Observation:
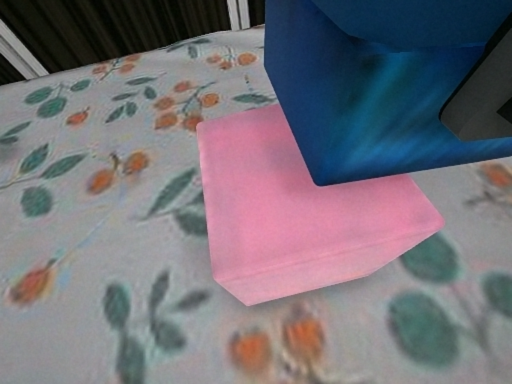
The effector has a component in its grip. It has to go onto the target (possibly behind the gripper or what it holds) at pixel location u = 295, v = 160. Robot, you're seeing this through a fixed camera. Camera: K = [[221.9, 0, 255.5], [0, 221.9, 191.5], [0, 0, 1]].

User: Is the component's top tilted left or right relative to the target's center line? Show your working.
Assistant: Leading end at (369, 104)
20 mm back along its center line: (399, 39)
If it were straight, that would be at (393, 41)
The difference has a component of 6.3 px right
At about 3.98 px/mm, that's 6.3 / 3.98 = 1.6 mm
Its top leans asin(1.6 / 20) = 5° that way, so its leading end points left
Answer: right
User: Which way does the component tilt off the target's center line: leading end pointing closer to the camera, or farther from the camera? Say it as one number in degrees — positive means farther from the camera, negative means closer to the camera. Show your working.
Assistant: If it were straight, the component would be seen about 55° from end-on
It's seen about 60° from end-on
Its top leans 60 - 55 = 5° farther from the camera, so its leading end points closer to the camera
Answer: -5
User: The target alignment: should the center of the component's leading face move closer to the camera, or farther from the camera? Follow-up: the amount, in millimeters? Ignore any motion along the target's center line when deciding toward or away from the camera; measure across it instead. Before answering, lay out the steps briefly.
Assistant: Leading end at (369, 104), target at (295, 160)
Gap along the axis ≈ 11.0 mm
Pushed straight on, it lands at (359, 128)
Its miss has a component of 43.0 px farther from the camera
Scale that way ≈ 1.92 px/mm
Offset = 43.0 / 1.92 = 22.4 mm
Answer: closer, 22.4 mm
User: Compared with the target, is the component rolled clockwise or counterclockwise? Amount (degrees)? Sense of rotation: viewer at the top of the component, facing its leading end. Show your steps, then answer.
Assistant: Across its leading end, its midline runs from (282, 114) to (448, 94)
Matched to the target, that would run from (282, 115) to (447, 93)
So it's rolled about 1° clockwise
Answer: clockwise, 1°
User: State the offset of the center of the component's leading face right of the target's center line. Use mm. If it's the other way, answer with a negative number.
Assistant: 20.2
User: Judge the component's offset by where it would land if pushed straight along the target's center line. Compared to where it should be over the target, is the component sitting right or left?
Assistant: right
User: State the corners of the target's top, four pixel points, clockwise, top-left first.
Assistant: (194, 120), (344, 86), (450, 223), (212, 283)
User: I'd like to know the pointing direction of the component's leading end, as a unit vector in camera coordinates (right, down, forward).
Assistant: [-0.01, 0.57, 0.82]
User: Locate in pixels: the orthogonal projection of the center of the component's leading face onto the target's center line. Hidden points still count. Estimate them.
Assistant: (296, 138)
